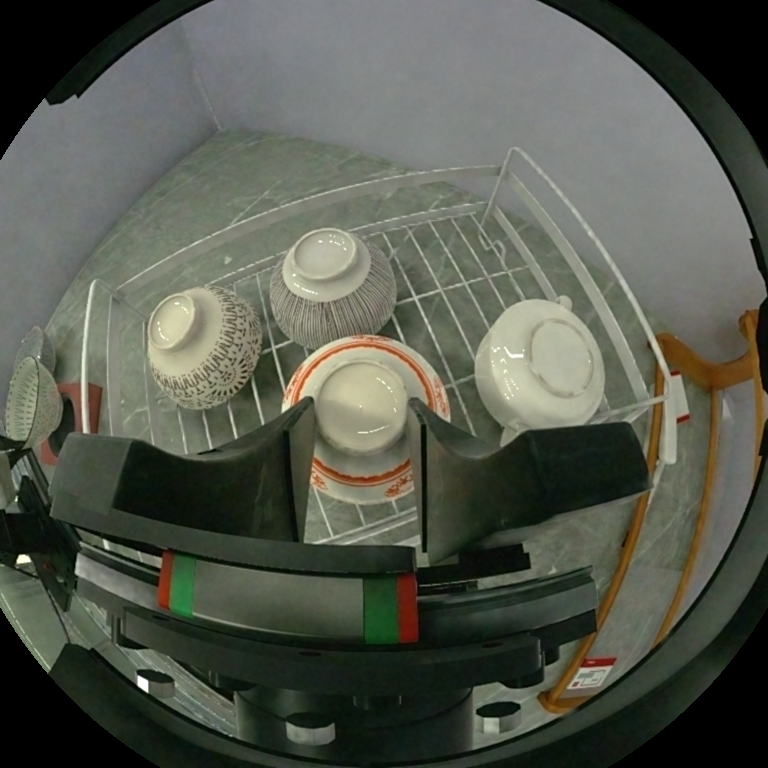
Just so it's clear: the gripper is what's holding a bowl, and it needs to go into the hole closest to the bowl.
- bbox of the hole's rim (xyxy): [48, 395, 74, 454]

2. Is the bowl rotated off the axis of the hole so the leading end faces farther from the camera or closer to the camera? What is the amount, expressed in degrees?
0°
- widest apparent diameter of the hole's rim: 60 px
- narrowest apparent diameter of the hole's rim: 26 px

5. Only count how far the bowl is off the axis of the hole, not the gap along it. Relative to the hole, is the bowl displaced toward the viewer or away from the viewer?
Away from the viewer

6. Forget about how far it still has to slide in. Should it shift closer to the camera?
Yes
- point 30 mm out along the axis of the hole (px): [44, 420]
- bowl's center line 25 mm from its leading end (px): [40, 407]
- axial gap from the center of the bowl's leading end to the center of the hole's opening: 7.0 mm
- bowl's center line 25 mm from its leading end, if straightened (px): [40, 407]
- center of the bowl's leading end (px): [54, 411]
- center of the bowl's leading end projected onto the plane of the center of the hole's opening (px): [57, 412]
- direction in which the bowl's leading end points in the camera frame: [-0.02, 0.24, 0.97]

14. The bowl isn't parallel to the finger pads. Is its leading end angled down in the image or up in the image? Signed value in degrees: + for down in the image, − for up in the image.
14

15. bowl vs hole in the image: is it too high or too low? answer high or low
high

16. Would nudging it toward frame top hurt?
Yes
